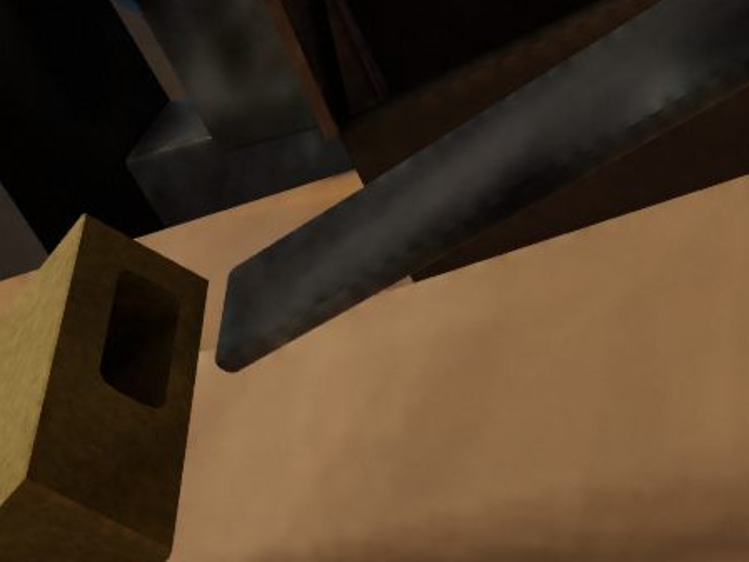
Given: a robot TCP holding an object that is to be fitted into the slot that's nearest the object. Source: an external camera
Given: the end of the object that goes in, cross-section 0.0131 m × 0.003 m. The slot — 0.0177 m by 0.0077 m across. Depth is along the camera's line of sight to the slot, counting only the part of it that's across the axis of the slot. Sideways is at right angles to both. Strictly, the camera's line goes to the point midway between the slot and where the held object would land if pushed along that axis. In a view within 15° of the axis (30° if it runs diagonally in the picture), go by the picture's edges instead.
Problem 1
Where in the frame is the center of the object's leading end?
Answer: (228, 323)

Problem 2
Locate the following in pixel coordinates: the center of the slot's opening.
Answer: (141, 337)

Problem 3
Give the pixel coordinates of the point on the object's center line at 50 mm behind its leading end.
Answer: (605, 98)

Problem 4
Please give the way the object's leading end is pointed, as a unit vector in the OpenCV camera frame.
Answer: [-0.61, 0.42, 0.67]

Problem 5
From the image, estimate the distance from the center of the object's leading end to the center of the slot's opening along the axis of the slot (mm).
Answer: 3 mm

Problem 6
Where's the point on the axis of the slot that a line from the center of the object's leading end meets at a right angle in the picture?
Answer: (154, 322)

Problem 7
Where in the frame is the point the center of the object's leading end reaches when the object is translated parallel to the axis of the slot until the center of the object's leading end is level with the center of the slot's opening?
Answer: (215, 337)

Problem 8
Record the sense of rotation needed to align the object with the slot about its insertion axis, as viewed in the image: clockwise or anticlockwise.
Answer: clockwise

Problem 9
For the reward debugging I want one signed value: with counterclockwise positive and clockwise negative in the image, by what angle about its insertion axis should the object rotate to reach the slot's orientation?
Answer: -4°

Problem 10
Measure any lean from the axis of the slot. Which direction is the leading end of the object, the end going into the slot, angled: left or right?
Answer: left

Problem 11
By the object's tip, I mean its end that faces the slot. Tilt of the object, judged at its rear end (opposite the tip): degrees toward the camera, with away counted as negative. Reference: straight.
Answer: 6°

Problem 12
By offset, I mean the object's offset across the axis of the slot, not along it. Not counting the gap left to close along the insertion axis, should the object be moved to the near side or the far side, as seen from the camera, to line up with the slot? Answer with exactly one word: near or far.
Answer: near

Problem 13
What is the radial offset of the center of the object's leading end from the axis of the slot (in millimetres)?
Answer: 10 mm
